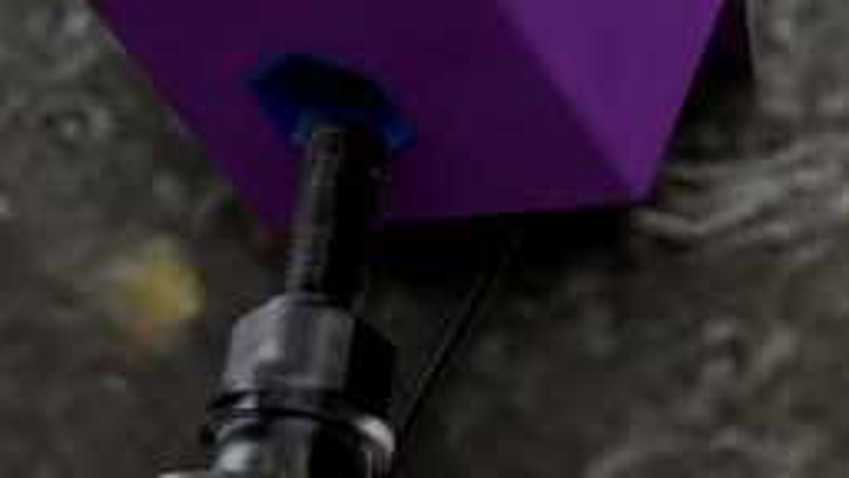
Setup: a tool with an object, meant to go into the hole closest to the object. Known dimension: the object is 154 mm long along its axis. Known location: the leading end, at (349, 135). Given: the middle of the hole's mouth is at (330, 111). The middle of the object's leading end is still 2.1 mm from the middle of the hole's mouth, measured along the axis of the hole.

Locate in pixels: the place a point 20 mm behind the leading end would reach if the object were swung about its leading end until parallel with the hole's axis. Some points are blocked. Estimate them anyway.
(267, 311)

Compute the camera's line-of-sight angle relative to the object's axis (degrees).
62.4

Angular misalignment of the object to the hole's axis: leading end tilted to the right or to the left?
left

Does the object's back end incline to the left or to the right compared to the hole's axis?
right

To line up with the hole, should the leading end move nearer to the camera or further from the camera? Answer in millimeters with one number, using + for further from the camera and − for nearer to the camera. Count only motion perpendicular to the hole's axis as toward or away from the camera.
+0.9

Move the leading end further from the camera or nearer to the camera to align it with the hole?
further

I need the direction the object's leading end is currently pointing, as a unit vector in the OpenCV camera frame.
[0.14, -0.86, 0.50]

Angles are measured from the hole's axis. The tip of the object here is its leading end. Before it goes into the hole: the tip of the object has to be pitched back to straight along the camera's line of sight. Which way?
Away from the lens

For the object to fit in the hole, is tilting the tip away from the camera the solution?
Yes

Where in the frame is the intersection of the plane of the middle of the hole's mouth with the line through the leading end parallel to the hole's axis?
(357, 117)

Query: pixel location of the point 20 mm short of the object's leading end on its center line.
(314, 339)
